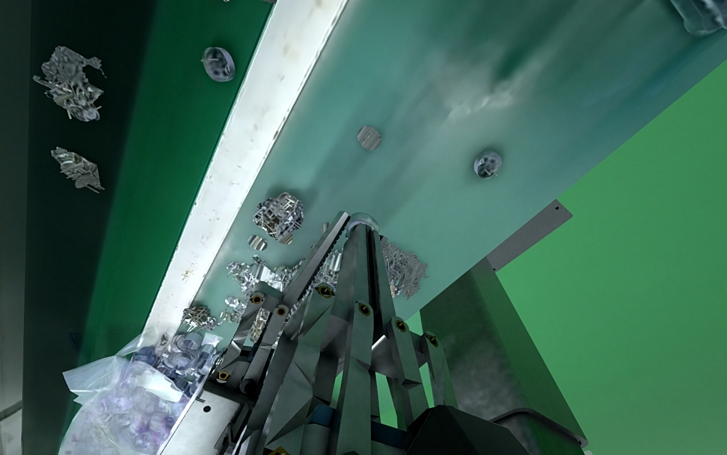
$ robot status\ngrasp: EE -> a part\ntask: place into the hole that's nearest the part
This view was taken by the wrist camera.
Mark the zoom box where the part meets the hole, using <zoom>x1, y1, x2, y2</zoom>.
<zoom>300, 190, 400, 290</zoom>
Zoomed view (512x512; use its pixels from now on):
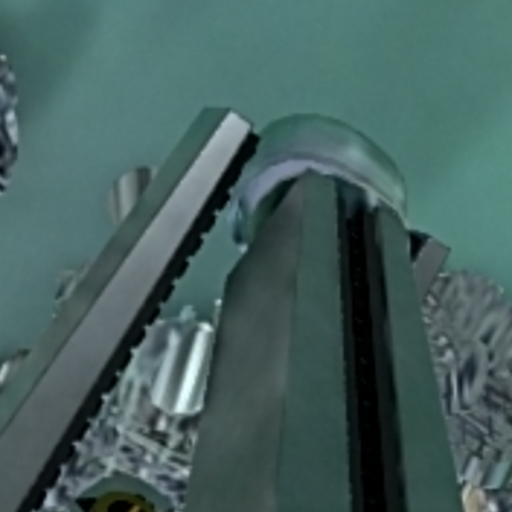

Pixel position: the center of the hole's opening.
(315, 228)

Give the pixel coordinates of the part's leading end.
(329, 235)

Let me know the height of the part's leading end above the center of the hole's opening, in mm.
1.7 mm

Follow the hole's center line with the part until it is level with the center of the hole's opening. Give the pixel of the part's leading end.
(330, 229)

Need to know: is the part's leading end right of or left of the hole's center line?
right

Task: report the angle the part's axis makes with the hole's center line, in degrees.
4 deg
